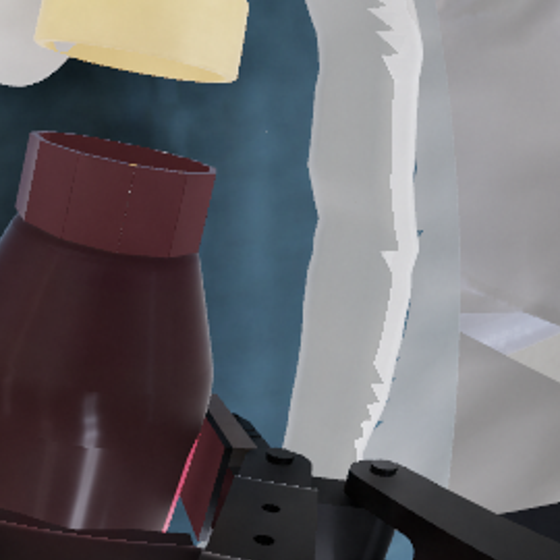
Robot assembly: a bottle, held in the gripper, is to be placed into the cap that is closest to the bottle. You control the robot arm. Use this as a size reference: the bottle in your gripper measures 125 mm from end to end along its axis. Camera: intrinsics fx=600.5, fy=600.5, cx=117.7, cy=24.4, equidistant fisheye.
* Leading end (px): (124,151)
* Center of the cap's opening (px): (134,63)
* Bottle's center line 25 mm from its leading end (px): (98,271)
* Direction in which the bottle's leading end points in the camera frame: [0.21, -0.97, 0.10]
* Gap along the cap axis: 18.0 mm
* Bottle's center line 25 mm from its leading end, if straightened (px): (99,273)
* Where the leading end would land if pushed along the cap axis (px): (142,60)

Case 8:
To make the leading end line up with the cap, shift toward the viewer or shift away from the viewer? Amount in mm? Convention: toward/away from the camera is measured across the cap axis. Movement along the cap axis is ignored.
Can't tell exactly from this view: probably between 4.0 mm away and 23.0 mm away. A closer look or another angle would help.

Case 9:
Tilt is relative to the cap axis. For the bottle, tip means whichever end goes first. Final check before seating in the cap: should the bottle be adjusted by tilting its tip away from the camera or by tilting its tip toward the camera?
It should be adjusted by tilting its tip 3° away from the camera.

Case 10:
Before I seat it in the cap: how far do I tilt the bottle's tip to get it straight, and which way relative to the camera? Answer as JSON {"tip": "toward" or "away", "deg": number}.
{"tip": "away", "deg": 3}
